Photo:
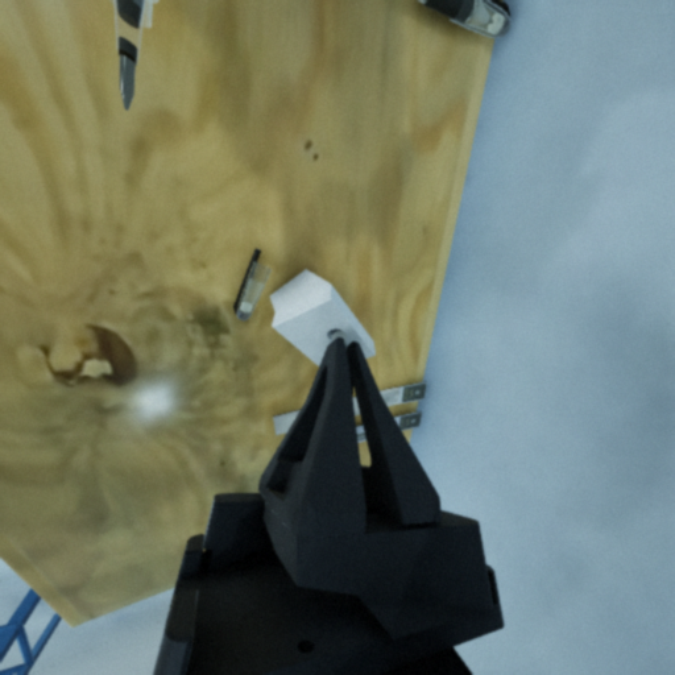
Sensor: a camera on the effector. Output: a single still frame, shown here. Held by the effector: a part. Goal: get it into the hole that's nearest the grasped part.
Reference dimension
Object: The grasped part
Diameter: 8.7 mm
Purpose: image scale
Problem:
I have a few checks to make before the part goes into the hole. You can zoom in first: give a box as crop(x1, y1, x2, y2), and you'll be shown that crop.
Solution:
crop(260, 250, 400, 390)
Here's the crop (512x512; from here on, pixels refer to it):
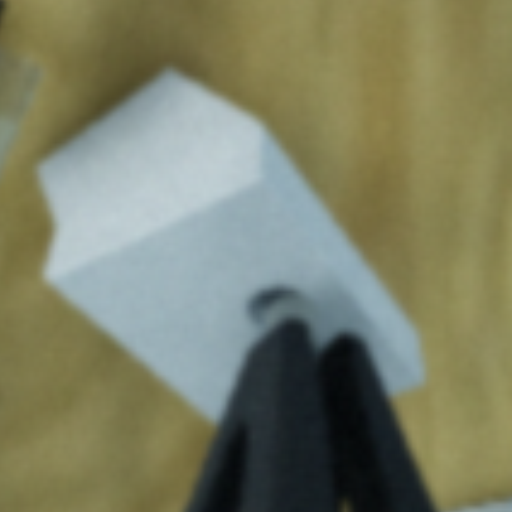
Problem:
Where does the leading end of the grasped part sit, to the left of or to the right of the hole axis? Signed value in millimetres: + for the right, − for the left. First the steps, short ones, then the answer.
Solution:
Leading end at (292, 316), hole at (279, 309)
Gap along the axis ≈ 1.7 mm
Pushed straight in, it lands at (292, 308)
Its miss has a component of 13.0 px to the right
Scale that way ≈ 6.18 px/mm
Offset = 13.0 / 6.18 = 2.1 mm
Final answer: 2.1
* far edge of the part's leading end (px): (293, 338)
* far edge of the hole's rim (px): (279, 330)
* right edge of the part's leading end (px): (319, 314)
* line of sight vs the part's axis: 36°
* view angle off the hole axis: 48°
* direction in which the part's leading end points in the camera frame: [-0.13, -0.57, 0.81]
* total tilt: 16°
